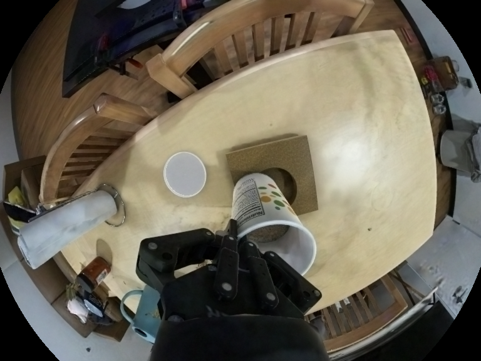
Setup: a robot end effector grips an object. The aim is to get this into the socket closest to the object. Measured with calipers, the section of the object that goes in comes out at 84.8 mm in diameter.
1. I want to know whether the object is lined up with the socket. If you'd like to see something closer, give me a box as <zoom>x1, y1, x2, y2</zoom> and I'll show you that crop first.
<zoom>170, 120, 330, 280</zoom>
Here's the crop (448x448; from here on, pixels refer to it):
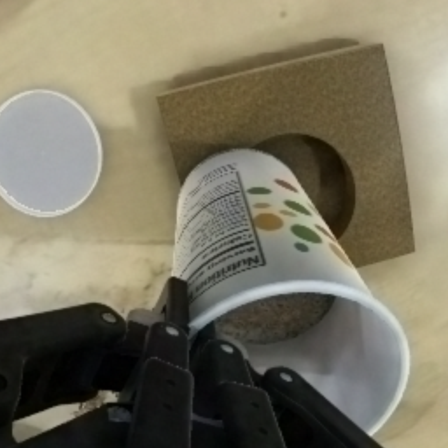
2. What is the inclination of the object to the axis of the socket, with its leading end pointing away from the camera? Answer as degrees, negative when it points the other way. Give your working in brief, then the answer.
If it were straight, the object would be seen about 19° from end-on
It's seen about 22° from end-on
Its tail end leans 22 - 19 = 3° away from the camera, so its leading end points towards the camera
Answer: -3
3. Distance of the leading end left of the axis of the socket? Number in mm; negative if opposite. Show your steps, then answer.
Leading end at (241, 211), socket at (292, 200)
Gap along the axis ≈ 7.2 mm
Pushed straight in, it lands at (240, 208)
Its miss has a component of 51.6 px left
Scale that way ≈ 1.51 px/mm
Offset = 51.6 / 1.51 = 34.2 mm
Answer: 34.2
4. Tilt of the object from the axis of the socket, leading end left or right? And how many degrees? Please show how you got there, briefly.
Leading end at (241, 211)
50 mm back along its center line: (249, 244)
If it were straight, that would be at (244, 241)
The difference has a component of 3.8 px right
At about 1.81 px/mm, that's 3.8 / 1.81 = 2.1 mm
Its tail end leans asin(2.1 / 50) = 2° that way, so its leading end points left
Answer: 2 degrees left
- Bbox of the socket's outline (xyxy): [226, 133, 355, 261]
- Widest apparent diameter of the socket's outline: 132 px
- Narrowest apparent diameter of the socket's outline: 126 px
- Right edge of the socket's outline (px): (356, 181)
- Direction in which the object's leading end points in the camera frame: [-0.01, -0.28, 0.96]
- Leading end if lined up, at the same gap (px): (293, 203)
